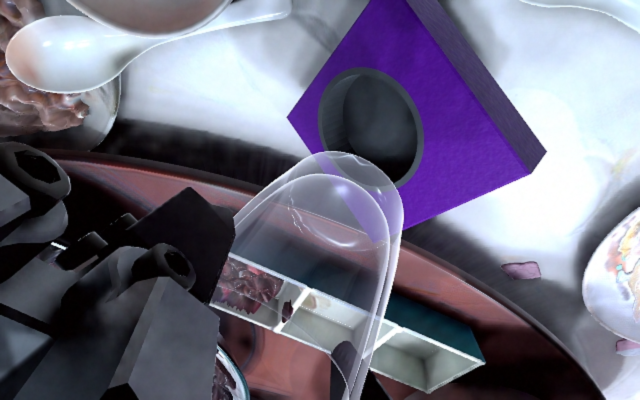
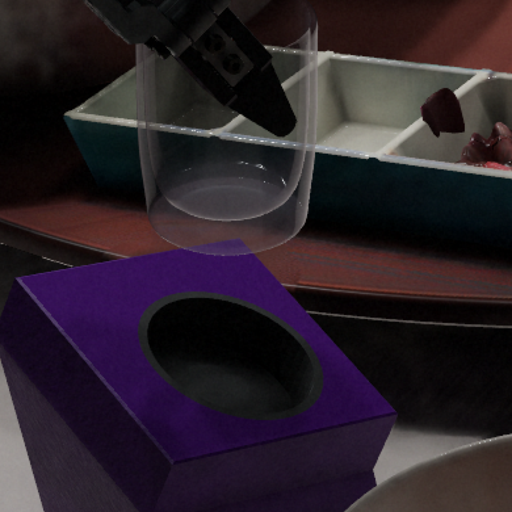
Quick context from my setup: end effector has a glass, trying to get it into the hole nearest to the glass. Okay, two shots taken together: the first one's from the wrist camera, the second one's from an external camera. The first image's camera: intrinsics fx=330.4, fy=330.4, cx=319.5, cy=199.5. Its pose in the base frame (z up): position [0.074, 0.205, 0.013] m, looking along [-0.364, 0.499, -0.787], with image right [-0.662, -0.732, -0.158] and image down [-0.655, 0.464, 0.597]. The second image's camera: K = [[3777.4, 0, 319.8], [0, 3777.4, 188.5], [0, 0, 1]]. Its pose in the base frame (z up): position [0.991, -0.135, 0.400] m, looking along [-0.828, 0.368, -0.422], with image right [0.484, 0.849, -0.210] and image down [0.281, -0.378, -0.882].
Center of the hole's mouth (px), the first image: (364, 134)
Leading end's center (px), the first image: (342, 205)
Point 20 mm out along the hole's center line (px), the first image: (338, 148)
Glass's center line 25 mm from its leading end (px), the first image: (318, 245)
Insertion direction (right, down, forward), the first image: [0.66, -0.43, 0.62]
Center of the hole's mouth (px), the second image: (231, 354)
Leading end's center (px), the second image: (227, 216)
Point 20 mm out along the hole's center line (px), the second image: (251, 305)
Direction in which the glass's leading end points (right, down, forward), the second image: [-0.01, 0.86, 0.50]
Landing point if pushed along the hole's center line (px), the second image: (189, 310)
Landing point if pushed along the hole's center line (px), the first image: (392, 170)
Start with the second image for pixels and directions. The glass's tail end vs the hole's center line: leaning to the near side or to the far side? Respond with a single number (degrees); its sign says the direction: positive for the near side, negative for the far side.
-1
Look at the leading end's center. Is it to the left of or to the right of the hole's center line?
Left
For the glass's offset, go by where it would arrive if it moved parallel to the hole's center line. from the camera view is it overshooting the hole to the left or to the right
to the left
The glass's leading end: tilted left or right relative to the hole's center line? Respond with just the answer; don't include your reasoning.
Right
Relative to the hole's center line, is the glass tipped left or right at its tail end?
Left
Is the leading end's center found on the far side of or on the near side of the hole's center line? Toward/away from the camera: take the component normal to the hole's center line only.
Far side
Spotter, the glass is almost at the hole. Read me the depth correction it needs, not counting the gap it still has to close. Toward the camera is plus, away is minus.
+13.3 mm
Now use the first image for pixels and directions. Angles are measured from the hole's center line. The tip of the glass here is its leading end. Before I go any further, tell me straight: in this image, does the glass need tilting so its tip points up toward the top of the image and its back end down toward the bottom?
No
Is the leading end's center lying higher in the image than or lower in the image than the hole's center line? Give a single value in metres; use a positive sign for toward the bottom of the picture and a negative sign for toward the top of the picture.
0.0216
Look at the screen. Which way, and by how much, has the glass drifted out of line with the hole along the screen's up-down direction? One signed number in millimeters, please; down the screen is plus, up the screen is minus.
+21.6 mm
